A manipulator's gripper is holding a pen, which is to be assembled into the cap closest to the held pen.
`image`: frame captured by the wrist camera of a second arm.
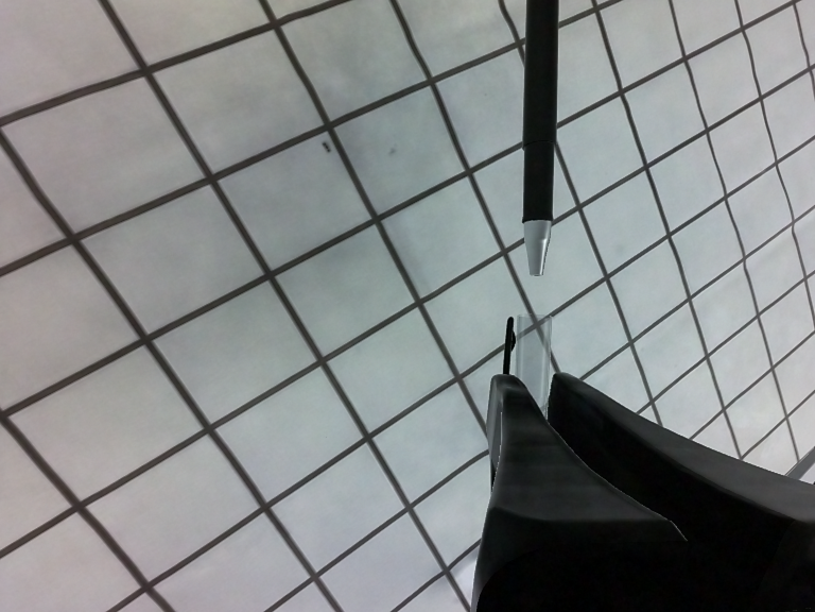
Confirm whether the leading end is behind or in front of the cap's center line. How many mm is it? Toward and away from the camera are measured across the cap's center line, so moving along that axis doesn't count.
Can't tell exactly from this view: probably between 7.0 mm in front and 5.0 mm behind. I'd look again from closer, or from another side.

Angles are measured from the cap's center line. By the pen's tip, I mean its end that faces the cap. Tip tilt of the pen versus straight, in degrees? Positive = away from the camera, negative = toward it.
-4°

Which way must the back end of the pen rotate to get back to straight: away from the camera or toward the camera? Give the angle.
Toward the camera, 4°

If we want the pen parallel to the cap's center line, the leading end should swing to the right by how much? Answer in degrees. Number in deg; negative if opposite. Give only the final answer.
-1

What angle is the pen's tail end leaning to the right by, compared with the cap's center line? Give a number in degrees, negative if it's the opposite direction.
-1

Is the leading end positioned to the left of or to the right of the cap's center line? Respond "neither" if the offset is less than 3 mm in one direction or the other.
neither

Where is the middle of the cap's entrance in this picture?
(534, 316)

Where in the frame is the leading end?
(536, 275)

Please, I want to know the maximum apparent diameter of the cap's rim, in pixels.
33 px

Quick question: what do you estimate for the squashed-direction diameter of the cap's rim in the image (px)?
3 px

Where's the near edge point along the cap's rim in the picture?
(534, 317)

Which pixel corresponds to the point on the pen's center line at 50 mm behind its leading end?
(540, 100)

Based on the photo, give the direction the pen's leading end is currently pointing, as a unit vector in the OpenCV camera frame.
[-0.02, 1.00, 0.02]

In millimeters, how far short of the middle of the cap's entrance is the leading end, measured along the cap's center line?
11.6 mm

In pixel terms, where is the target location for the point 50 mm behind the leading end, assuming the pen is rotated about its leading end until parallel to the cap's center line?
(544, 93)

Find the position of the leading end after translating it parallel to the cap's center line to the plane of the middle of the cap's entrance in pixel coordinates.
(534, 316)
